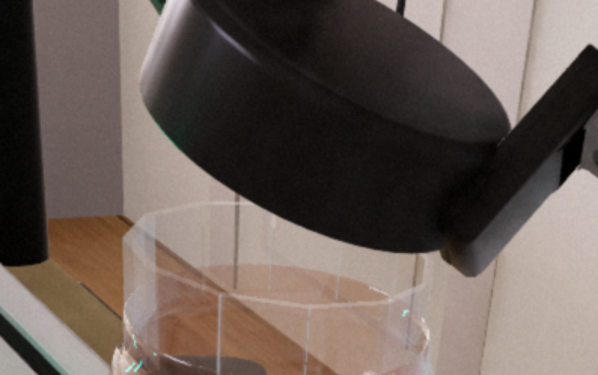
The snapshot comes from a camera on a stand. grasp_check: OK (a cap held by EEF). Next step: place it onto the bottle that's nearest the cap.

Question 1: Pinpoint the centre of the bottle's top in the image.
(289, 249)
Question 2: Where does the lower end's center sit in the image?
(315, 151)
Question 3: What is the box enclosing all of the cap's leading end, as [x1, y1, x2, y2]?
[138, 52, 464, 254]
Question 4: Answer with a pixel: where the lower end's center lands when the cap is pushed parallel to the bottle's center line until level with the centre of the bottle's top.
(310, 232)
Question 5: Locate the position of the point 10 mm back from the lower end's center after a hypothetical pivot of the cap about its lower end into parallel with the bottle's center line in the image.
(320, 86)
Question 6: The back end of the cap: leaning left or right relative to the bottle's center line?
right
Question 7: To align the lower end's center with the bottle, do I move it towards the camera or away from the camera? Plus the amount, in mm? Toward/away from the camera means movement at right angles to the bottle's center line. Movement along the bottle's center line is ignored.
8.8 mm towards
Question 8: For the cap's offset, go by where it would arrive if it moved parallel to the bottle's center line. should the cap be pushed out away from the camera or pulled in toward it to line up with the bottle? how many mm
pulled in toward the camera, 8.8 mm
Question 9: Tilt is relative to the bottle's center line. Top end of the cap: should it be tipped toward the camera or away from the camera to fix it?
away
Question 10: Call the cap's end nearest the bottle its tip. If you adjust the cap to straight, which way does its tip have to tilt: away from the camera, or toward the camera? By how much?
Toward the camera, 11 degrees
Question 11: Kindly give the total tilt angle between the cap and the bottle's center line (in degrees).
20
